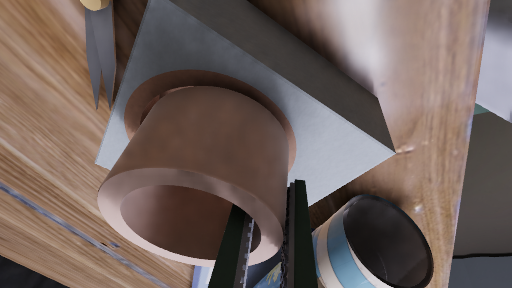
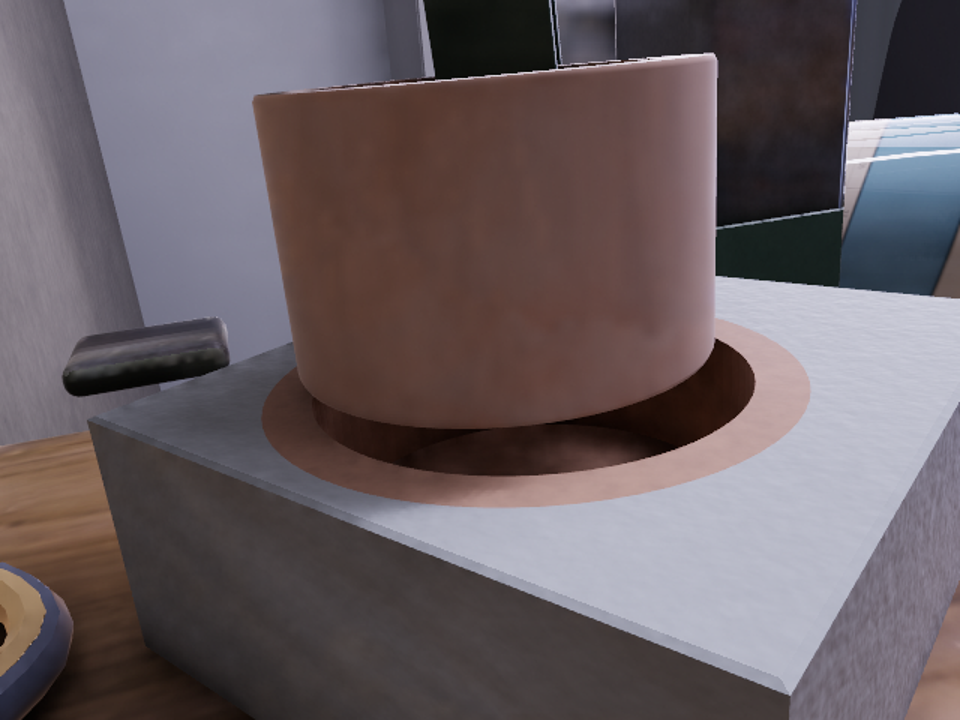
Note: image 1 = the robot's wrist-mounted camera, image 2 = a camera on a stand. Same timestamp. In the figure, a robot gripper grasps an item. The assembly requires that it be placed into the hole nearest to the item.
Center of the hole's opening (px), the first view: [210, 146]
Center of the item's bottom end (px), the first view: [217, 146]
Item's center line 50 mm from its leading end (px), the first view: [191, 229]
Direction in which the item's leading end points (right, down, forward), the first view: [0.13, -0.69, 0.71]
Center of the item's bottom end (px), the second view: [503, 344]
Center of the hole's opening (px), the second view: [529, 374]
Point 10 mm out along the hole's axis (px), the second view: [525, 323]
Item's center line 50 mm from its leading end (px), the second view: [482, 74]
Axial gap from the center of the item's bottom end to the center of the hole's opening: 4.2 mm
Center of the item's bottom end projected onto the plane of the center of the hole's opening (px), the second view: [505, 364]
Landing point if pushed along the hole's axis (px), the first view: [219, 141]
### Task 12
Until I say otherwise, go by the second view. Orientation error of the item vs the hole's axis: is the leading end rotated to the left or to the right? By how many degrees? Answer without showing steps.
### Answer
0 degrees
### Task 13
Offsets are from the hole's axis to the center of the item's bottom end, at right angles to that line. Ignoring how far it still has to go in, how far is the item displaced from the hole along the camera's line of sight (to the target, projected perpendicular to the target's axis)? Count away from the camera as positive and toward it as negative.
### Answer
+6.2 mm
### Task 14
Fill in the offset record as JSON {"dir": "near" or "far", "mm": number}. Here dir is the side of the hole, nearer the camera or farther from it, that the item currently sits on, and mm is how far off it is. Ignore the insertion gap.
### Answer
{"dir": "far", "mm": 6.2}
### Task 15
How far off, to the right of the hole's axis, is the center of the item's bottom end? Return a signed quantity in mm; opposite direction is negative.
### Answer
-4.4
